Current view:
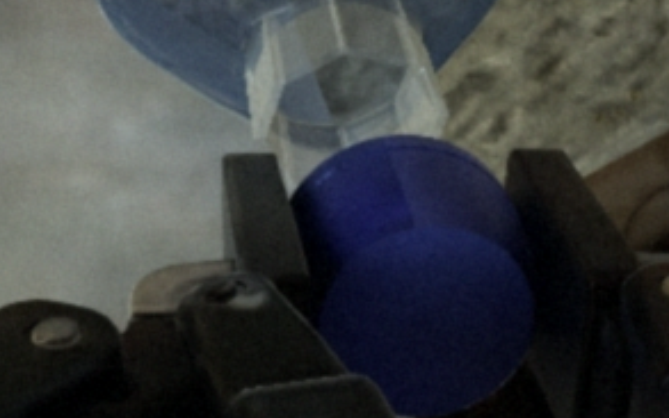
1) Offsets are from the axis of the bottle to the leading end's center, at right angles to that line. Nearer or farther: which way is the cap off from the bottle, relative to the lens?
Farther
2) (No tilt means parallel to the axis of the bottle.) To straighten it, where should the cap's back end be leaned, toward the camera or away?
It should be leaned away from the camera.
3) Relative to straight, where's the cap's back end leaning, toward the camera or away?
It's leaning toward the camera.
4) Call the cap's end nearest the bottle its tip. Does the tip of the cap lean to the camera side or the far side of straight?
It leans to the far side, by 14°.
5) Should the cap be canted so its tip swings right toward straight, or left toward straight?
Right
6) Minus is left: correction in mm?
-1.8 mm
